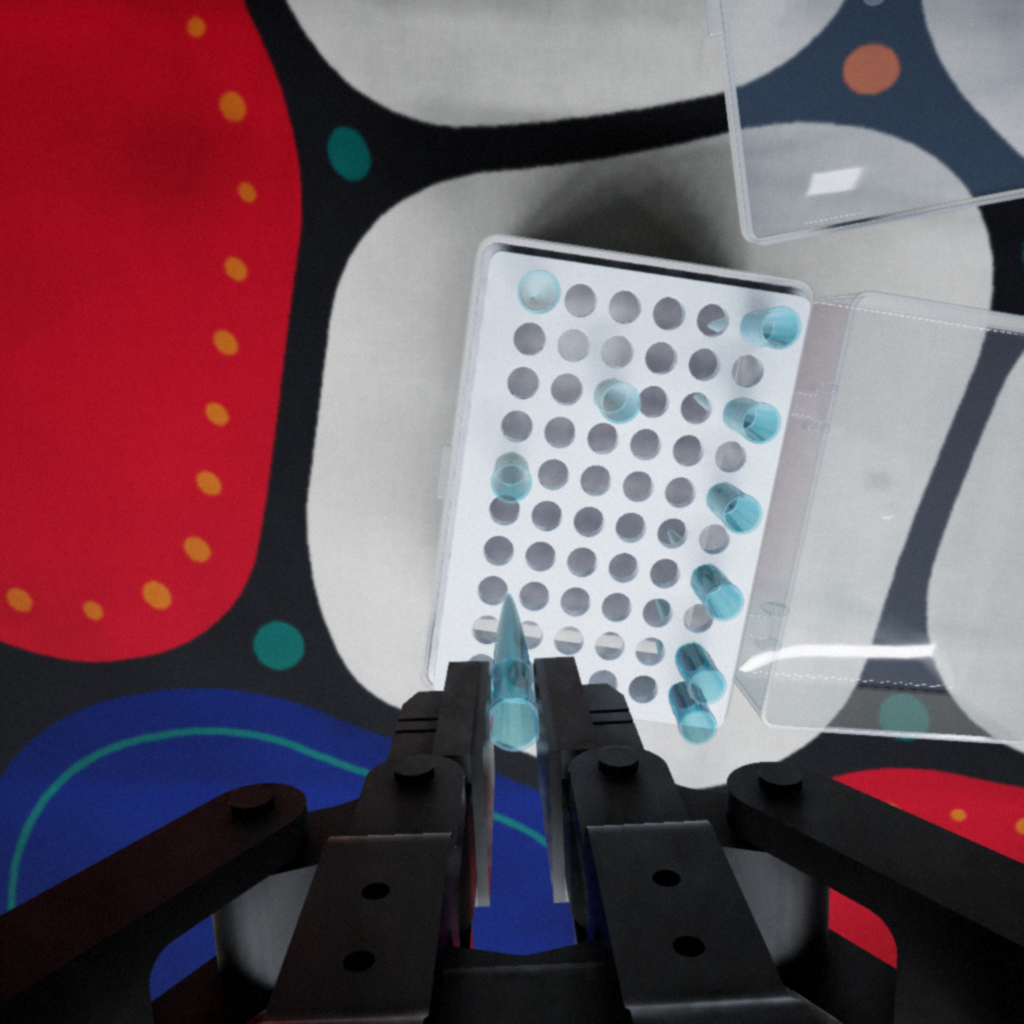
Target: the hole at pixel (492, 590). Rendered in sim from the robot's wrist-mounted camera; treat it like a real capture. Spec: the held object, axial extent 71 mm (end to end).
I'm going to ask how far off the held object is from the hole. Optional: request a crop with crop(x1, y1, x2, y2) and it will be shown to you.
crop(430, 500, 570, 640)
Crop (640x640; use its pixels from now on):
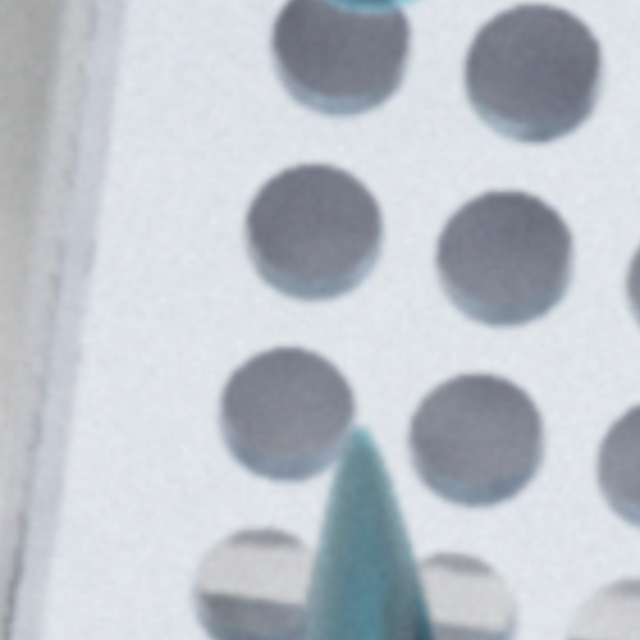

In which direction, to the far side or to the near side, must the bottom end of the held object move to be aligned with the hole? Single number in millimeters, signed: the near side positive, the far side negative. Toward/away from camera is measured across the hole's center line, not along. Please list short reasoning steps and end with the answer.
Leading end at [359, 440], hole at [287, 414]
Gap along the axis ≈ 16.7 mm
Pushed straight in, it lands at [356, 345]
Its miss has a component of 68.8 px to the near side
Scale that way ≈ 17.4 px/mm
Offset = 68.8 / 17.4 = 4.0 mm
=> -4.0

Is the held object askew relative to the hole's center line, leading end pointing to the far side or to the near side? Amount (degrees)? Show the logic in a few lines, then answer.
Leading end at [359, 440]
20 mm back along its center line: [364, 562]
If it were straight, that would be at [362, 573]
The difference has a component of 11.3 px to the near side
At about 20.42 px/mm, that's 11.3 / 20.42 = 0.6 mm
Its rear end leans asin(0.6 / 20) = 2° that way, so its leading end points to the far side
=> 2° to the far side

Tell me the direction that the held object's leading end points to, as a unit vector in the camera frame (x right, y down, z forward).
[-0.02, -0.19, 0.98]
